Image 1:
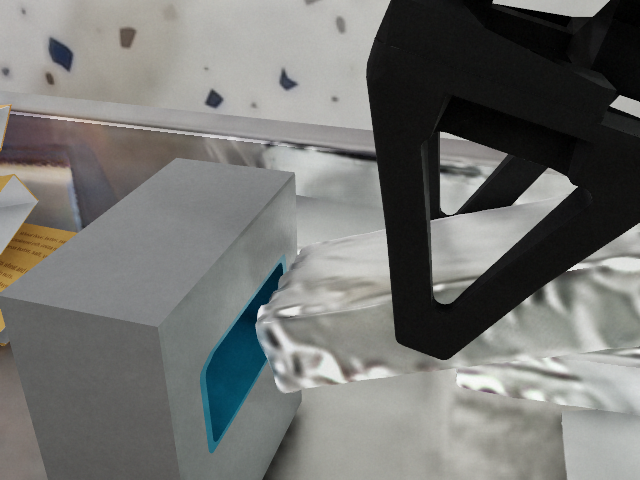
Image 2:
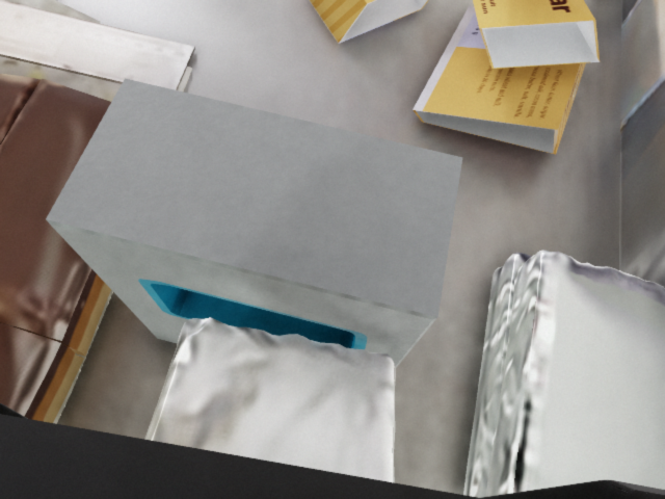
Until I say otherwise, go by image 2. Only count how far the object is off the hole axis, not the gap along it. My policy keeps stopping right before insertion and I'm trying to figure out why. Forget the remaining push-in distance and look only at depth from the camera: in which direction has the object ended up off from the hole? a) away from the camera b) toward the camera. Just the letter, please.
b

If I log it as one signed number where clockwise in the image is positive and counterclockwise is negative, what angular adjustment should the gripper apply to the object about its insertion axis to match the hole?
-6°

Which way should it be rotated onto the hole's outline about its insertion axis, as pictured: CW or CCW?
CCW

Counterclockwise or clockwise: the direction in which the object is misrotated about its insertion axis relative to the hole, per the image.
clockwise

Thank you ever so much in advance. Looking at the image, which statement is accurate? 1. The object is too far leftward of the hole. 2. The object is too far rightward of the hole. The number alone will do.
2

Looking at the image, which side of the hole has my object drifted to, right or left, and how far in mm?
Right, 11 mm

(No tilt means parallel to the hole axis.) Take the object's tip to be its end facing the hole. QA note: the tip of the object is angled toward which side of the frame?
Left

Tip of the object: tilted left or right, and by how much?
Left by 4°

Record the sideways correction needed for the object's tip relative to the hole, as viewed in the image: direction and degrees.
Right, 4°

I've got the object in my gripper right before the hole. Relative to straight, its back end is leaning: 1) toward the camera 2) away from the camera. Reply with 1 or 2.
1
